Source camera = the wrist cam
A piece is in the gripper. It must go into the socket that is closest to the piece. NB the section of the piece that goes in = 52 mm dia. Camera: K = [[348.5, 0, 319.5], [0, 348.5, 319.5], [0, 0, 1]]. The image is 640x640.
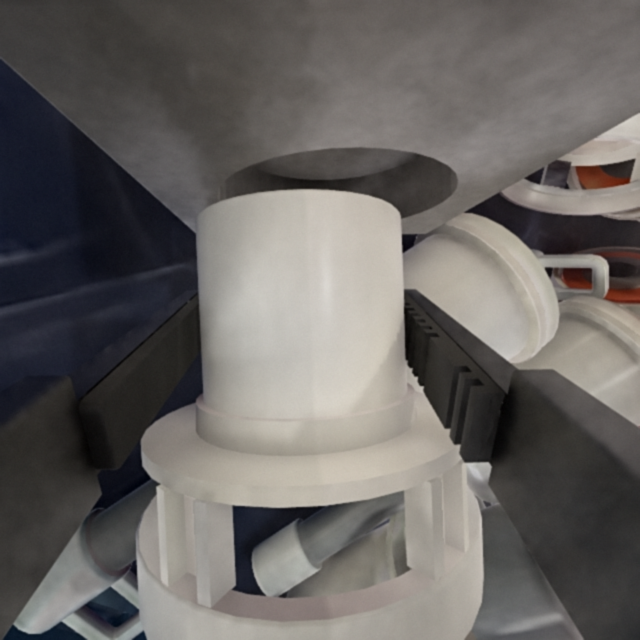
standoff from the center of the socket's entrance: 5 mm
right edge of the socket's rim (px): (450, 196)
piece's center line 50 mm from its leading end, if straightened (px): (307, 412)
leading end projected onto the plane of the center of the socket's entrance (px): (298, 206)
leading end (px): (299, 224)
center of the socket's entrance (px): (335, 201)

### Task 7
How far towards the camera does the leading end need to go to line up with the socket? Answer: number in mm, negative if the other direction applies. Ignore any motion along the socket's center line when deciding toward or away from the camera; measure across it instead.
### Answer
3

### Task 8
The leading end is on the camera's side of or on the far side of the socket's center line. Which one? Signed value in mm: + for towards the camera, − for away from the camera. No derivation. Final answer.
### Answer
-3
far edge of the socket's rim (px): (332, 228)

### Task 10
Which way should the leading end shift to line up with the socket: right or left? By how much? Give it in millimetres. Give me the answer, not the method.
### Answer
right, 10 mm

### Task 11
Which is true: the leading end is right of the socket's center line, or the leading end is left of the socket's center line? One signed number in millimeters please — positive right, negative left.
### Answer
-10
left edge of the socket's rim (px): (222, 206)
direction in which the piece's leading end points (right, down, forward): [-0.04, -1.00, -0.02]
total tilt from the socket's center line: 0°
